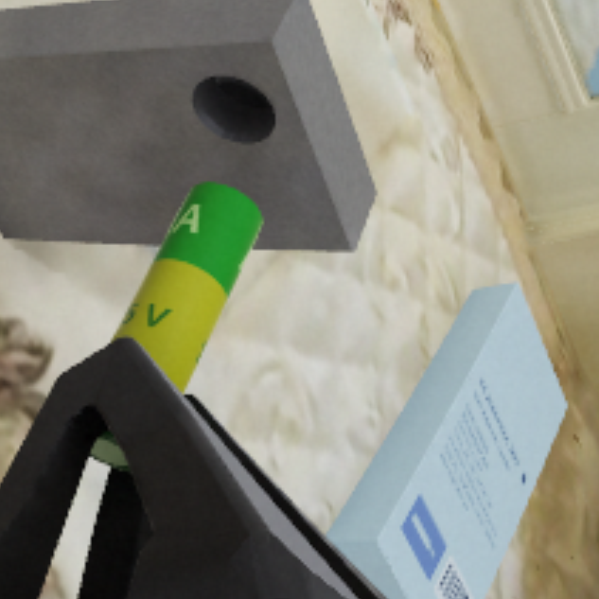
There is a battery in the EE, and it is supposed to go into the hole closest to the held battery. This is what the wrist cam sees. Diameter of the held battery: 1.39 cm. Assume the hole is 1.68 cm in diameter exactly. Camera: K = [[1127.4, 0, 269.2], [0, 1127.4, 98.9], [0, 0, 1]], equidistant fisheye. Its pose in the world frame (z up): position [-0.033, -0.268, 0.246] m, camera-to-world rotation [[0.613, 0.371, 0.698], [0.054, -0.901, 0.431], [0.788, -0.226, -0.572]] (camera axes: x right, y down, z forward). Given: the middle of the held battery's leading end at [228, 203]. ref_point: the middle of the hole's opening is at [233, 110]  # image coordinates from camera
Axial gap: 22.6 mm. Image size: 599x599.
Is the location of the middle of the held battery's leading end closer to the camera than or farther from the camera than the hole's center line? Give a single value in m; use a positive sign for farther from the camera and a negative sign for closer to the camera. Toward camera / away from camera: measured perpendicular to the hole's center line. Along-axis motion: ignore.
-0.003

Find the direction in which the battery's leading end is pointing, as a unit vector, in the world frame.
[0.40, 0.91, 0.06]

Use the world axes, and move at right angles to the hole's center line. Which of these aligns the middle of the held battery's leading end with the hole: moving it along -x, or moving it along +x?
-x

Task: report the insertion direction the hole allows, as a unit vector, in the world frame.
[0.45, 0.90, 0.00]

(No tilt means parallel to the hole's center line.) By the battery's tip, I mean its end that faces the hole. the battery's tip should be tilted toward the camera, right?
no

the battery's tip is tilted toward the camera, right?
yes

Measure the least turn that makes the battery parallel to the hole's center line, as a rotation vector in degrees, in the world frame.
[-3, 2, -3]
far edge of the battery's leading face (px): [217, 222]
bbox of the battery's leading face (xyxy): [191, 176, 265, 229]
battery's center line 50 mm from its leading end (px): [107, 447]
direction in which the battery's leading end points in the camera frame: [0.35, -0.69, 0.64]
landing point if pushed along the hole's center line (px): [269, 118]
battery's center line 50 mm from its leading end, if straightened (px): [111, 439]
